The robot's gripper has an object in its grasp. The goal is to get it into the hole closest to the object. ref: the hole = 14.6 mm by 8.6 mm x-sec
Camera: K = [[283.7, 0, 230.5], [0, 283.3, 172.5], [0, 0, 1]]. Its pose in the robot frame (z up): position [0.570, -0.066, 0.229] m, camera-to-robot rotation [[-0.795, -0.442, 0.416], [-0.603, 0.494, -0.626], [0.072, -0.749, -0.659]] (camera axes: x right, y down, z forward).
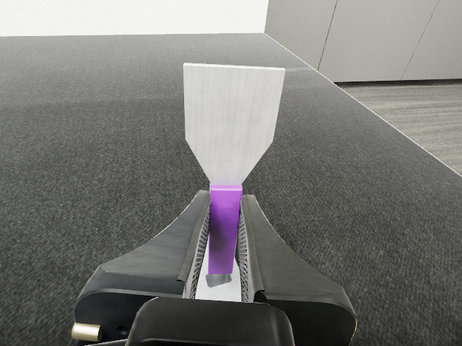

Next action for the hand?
Swing the object's tail end 5° toward the camera, pivoting on its bottom. Turn it 15° counterclockwise, as seen from its tail end. Then slide it straight in.

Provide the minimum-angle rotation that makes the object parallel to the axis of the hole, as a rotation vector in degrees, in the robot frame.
[-4, -3, 0]

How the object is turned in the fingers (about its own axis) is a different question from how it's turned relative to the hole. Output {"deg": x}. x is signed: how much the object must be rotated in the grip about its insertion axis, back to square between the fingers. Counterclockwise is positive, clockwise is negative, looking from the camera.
{"deg": -6}

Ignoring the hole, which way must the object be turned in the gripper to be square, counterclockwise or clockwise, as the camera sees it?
It must be turned clockwise in the gripper.

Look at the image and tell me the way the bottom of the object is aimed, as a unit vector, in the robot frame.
[-0.05, 0.06, -1.00]

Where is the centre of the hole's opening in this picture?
(218,278)

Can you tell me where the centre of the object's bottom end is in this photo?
(219,268)

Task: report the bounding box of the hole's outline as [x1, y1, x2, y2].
[204, 268, 232, 288]

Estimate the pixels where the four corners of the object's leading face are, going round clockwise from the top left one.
(207,263), (231,262), (232,274), (207,275)

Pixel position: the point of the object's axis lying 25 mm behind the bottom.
(222,239)

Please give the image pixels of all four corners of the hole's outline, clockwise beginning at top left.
(204,274), (227,268), (232,281), (208,288)

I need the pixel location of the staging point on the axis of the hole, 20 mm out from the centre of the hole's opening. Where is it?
(220,259)

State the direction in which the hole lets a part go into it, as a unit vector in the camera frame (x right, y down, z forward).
[-0.07, 0.75, 0.66]

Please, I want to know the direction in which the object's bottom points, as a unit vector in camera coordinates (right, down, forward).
[-0.07, 0.80, 0.59]

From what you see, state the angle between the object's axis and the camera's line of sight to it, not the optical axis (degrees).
35

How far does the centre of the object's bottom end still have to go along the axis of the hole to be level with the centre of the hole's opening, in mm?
10.8 mm

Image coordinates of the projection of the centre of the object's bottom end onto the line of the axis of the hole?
(219,268)

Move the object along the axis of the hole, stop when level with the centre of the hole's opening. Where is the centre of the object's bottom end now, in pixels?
(218,278)
